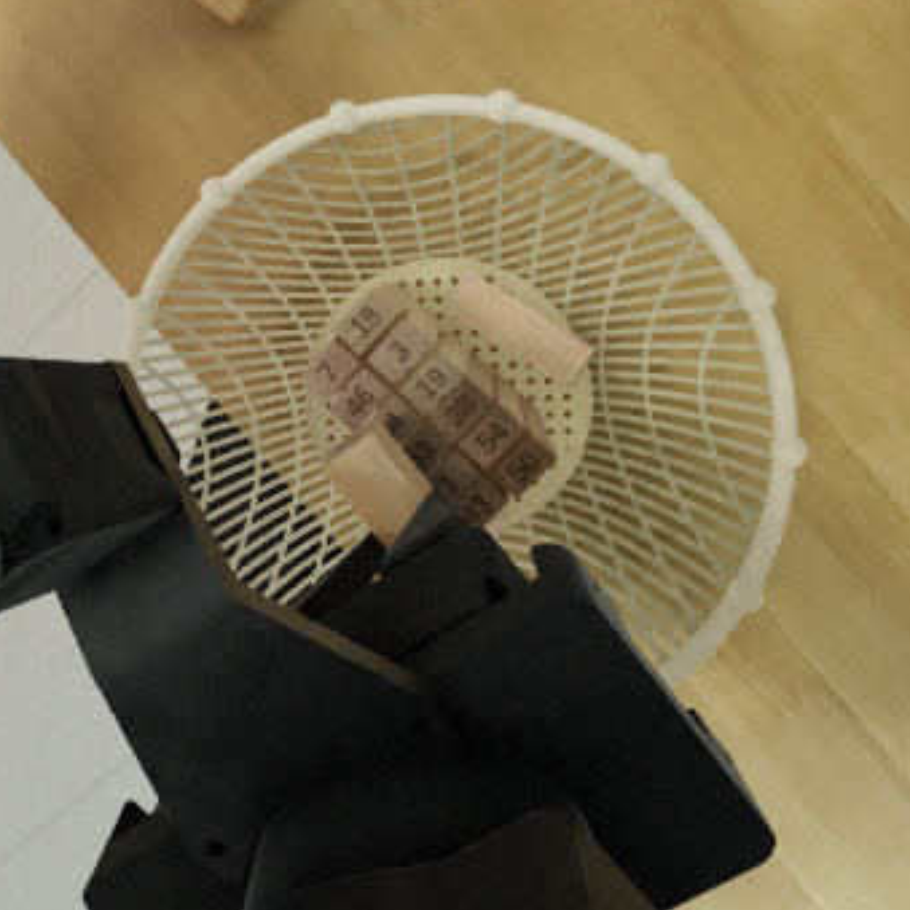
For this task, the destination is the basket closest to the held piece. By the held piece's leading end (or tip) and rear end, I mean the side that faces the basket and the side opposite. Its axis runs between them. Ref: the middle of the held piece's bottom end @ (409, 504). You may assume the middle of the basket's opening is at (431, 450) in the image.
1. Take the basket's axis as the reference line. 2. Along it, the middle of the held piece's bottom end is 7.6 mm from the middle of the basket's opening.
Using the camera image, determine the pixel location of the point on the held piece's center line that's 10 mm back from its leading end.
(408, 520)
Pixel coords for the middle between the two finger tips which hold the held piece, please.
(418, 520)
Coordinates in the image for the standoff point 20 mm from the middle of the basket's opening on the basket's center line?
(425, 471)
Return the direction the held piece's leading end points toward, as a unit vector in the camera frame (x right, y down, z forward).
[0.02, -0.21, 0.98]
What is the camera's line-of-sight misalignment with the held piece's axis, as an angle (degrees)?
30 degrees
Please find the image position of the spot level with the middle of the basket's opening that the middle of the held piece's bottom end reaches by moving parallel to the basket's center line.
(411, 495)
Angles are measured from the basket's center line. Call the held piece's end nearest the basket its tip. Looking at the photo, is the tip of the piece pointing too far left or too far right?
It's pointing too far left.
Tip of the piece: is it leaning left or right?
Left.
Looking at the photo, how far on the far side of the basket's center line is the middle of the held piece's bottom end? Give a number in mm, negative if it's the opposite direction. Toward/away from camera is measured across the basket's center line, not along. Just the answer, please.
18.6
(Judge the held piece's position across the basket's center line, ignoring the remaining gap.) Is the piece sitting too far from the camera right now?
Yes
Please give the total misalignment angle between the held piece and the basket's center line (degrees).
8 degrees
